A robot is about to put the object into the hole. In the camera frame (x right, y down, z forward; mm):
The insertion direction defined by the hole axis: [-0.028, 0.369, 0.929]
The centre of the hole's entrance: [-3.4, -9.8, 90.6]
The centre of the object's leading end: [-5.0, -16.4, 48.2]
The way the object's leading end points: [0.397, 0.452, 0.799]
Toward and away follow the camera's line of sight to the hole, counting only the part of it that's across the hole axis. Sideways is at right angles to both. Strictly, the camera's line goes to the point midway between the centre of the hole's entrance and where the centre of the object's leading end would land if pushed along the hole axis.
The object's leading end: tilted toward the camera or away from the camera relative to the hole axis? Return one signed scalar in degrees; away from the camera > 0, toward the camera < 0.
-10
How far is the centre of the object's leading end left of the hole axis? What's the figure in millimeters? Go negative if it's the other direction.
3.4
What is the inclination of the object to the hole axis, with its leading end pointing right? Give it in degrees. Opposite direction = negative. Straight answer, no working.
24
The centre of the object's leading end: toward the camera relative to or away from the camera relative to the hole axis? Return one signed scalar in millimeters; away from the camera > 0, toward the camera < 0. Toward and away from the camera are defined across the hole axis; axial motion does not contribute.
-9.4
